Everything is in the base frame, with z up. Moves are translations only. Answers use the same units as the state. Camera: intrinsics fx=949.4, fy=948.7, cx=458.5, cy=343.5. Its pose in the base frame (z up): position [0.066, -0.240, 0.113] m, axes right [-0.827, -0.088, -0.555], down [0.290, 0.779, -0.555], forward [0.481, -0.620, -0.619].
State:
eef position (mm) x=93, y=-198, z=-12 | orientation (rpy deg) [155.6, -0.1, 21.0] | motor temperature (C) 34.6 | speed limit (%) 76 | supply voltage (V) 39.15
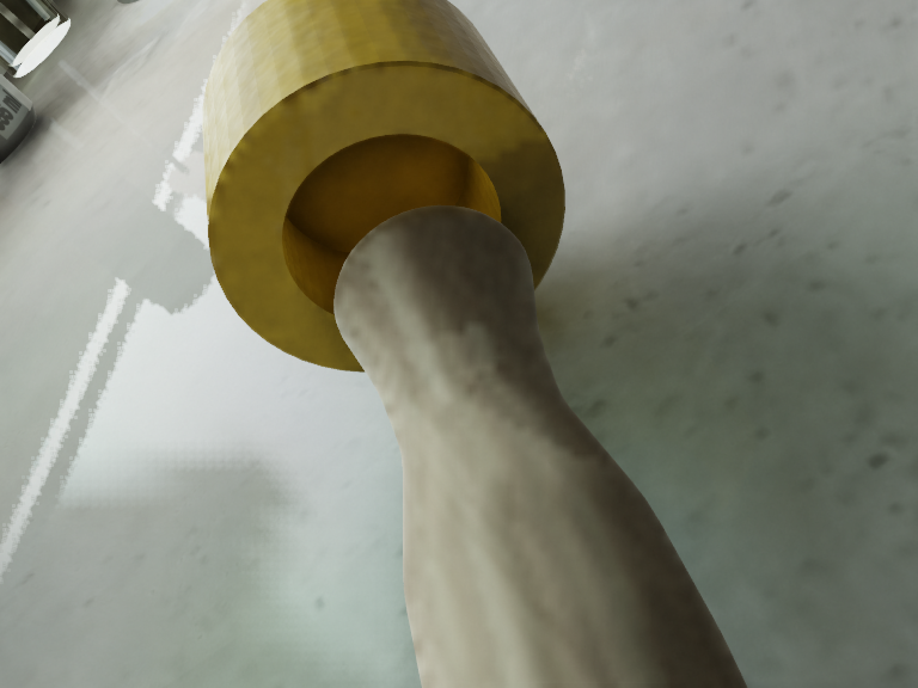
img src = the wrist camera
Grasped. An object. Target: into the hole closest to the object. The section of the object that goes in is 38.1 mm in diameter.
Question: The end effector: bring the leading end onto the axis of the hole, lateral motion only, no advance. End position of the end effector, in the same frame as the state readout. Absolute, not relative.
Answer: x=94, y=-198, z=-5
